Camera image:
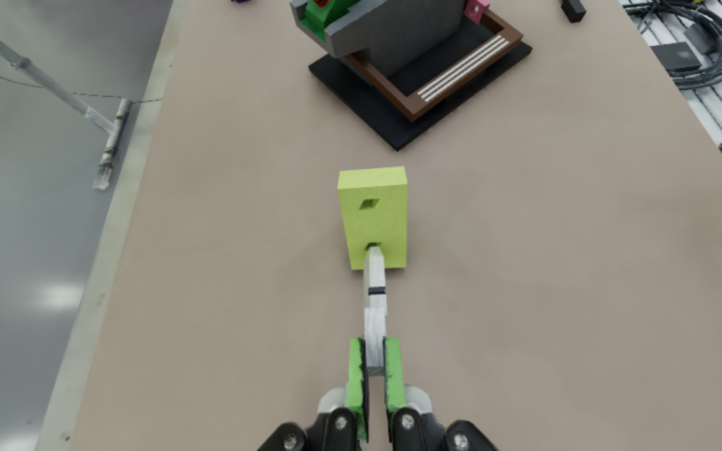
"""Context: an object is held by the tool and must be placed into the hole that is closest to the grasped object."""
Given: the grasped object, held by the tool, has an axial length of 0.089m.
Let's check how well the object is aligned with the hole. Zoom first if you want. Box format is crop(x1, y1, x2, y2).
crop(310, 220, 420, 330)
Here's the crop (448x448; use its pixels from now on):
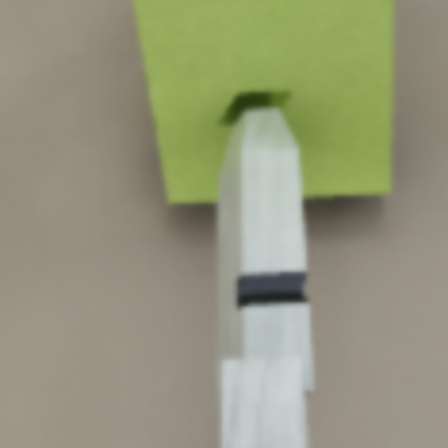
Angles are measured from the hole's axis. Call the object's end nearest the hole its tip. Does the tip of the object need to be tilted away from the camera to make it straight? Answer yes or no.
yes
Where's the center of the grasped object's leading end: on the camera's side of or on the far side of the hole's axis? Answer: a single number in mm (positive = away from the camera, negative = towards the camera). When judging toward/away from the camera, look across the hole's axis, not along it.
-3.4
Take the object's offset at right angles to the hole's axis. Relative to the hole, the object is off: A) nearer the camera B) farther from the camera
A
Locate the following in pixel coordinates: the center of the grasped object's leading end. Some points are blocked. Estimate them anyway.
(256, 116)
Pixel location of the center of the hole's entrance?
(254, 108)
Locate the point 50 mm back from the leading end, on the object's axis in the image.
(263, 352)
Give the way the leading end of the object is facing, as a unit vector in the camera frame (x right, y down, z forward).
[0.01, -0.68, 0.74]
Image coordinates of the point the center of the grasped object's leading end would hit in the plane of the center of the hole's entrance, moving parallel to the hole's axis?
(256, 95)
